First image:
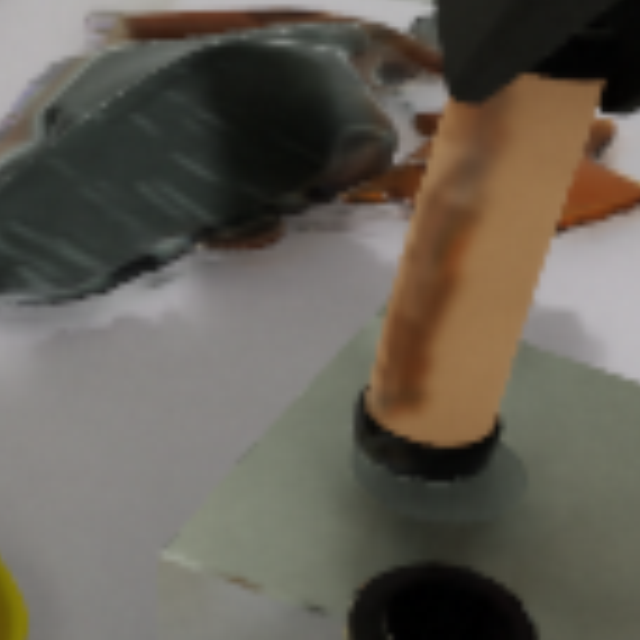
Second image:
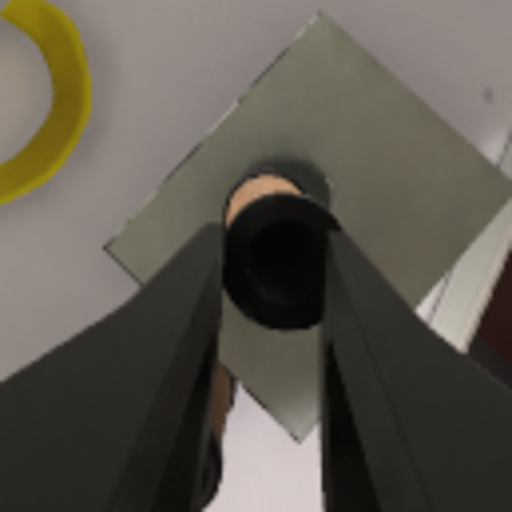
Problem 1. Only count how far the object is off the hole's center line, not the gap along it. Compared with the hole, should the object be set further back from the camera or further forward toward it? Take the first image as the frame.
Further back

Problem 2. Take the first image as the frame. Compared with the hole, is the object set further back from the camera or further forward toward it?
Further forward

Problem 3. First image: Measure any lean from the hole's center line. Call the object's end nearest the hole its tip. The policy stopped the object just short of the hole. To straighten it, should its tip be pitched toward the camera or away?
Its tip should be pitched away from the camera.

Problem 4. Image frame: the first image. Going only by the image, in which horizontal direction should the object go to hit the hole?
Rightward

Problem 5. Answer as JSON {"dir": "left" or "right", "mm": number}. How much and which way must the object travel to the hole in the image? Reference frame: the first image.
{"dir": "right", "mm": 2.8}
